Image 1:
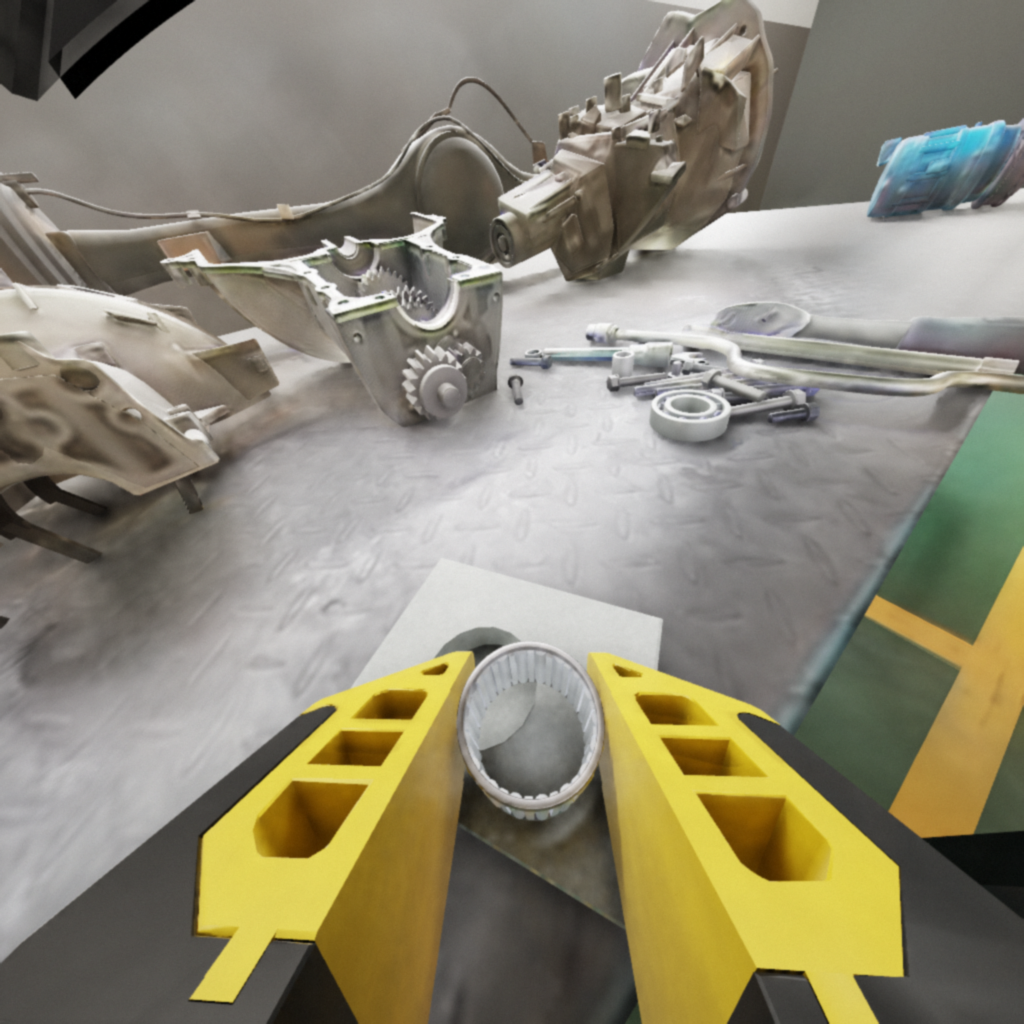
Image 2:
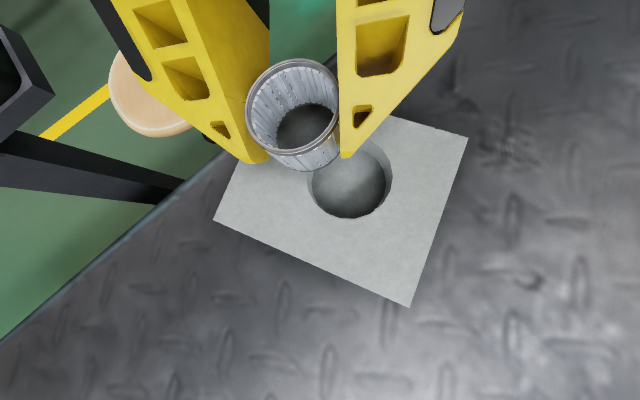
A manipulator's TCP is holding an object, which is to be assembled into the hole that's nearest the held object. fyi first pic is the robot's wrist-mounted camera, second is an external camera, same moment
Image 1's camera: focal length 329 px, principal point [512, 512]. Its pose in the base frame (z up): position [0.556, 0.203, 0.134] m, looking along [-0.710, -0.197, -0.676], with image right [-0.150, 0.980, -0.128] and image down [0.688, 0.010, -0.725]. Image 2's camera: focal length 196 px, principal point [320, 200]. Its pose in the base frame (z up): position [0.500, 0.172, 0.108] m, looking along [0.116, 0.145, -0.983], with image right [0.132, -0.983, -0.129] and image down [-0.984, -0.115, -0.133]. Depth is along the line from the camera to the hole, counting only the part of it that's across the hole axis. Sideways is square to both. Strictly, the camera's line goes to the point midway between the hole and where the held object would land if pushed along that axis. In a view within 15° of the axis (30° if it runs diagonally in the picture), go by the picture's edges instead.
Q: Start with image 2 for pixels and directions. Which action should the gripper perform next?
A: Swing the object's top 4 degrees right, pivoting on its lower end. Shift the object 12.3 mm right and 20.0 mm to the near side. Then guide it straight in.
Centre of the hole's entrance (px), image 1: [479, 680]
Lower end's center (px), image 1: [531, 739]
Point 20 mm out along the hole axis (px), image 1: [465, 653]
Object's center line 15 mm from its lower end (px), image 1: [530, 721]
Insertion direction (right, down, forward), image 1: [0.13, 0.73, 0.68]
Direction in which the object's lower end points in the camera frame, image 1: [0.06, 0.74, 0.67]
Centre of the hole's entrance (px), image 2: [348, 176]
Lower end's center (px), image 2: [308, 136]
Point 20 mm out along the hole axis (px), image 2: [349, 160]
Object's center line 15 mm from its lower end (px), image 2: [297, 117]
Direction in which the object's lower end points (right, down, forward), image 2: [0.20, 0.12, 0.97]
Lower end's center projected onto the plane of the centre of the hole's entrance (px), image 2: [310, 140]
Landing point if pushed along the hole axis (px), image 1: [532, 743]
